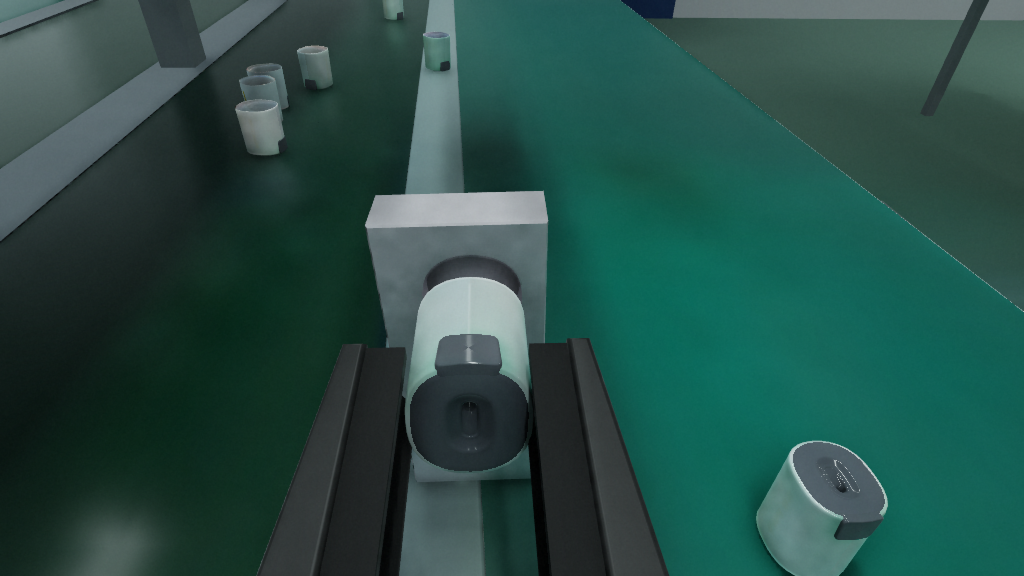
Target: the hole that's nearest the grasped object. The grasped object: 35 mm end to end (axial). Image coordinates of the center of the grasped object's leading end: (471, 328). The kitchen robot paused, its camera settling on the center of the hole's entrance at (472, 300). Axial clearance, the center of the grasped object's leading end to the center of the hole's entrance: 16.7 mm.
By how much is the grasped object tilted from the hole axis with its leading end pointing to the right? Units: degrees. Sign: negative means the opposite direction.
-1

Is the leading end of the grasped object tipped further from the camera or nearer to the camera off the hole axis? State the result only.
further

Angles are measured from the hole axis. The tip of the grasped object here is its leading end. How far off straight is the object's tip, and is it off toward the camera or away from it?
8°, away from the camera

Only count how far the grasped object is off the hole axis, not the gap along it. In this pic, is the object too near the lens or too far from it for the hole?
Too near

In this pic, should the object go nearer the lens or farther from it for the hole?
Farther
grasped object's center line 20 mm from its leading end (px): (470, 376)
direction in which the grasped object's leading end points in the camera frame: [-0.05, -0.48, 0.88]
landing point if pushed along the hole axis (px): (473, 289)
